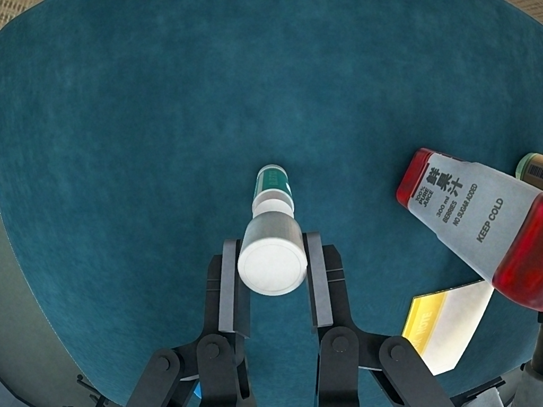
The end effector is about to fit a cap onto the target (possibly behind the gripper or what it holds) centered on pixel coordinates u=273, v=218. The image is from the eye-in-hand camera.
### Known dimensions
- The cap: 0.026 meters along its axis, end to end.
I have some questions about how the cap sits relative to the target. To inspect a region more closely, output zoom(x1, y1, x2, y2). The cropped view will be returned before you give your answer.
zoom(210, 150, 340, 280)
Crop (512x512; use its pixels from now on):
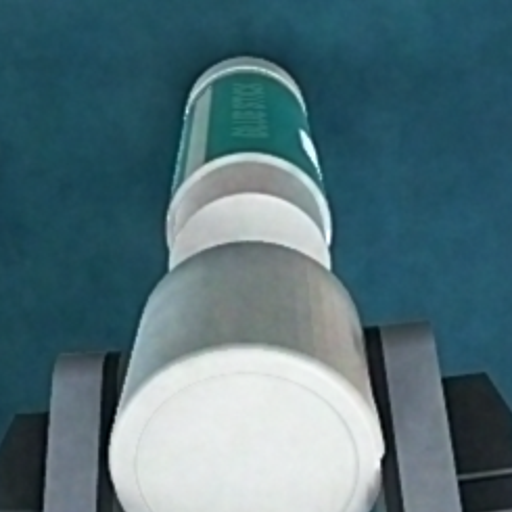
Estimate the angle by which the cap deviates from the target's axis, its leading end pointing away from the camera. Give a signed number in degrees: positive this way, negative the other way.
+1
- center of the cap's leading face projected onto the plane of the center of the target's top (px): (249, 259)
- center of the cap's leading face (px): (250, 344)
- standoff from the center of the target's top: 24.8 mm
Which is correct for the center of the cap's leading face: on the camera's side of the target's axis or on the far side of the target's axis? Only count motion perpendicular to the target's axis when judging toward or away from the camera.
camera's side
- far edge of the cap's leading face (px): (251, 439)
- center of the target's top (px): (249, 270)
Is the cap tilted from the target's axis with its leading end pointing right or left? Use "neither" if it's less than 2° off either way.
neither
